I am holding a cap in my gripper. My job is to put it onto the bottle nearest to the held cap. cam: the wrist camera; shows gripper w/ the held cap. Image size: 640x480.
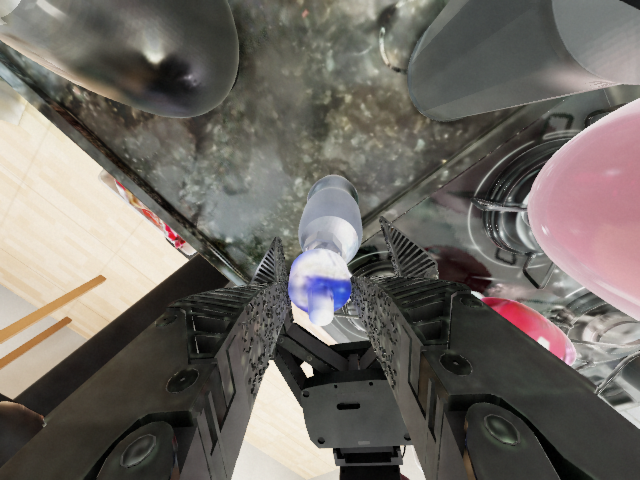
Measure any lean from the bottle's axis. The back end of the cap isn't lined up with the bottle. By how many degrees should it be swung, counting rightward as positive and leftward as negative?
-6.0°
